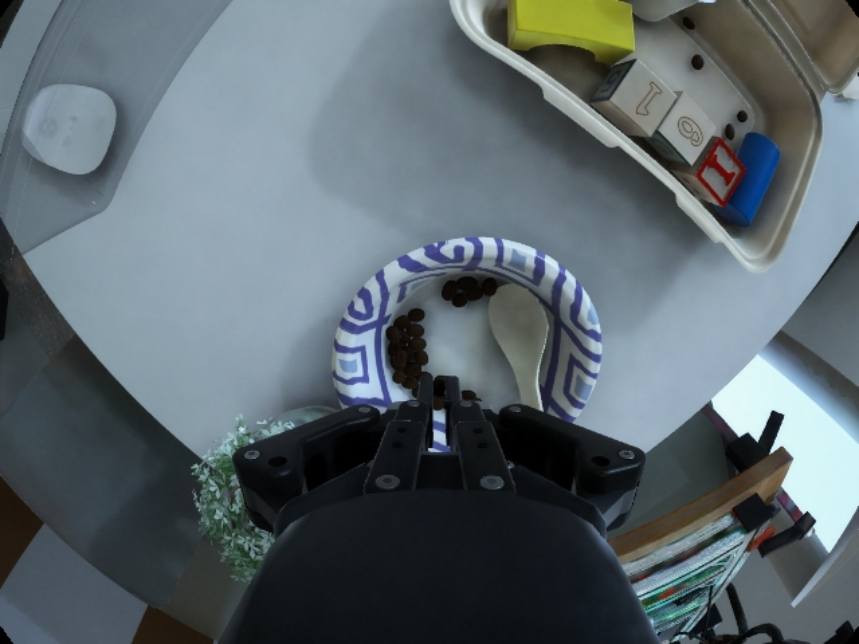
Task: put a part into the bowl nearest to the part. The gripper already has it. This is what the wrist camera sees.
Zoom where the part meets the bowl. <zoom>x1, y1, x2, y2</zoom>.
<zoom>210, 130, 670, 590</zoom>
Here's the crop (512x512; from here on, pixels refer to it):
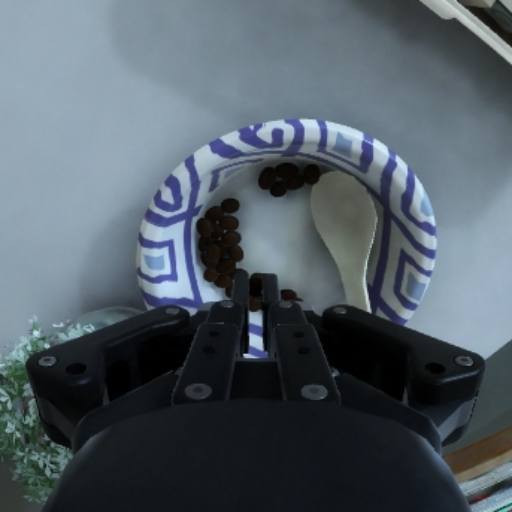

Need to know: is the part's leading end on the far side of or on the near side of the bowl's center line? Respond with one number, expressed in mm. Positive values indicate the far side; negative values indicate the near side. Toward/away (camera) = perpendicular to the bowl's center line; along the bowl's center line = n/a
-3.5

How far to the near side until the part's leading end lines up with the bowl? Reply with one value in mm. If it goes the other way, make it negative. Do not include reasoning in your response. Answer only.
-3.5

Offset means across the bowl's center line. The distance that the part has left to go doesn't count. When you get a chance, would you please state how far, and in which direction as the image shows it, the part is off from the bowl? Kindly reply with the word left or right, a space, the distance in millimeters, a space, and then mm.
left 17.3 mm

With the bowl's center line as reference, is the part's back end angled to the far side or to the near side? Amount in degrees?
Hard to tell from this view: somewhere between 24.0 degrees to the near side and 6.0 degrees to the far side. A closer look or another angle would help.
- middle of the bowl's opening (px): [292, 278]
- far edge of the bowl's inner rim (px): [301, 373]
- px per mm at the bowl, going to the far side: 1.7
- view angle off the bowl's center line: 33.2 degrees
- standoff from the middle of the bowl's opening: 7.2 mm
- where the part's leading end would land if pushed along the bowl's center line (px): [255, 277]
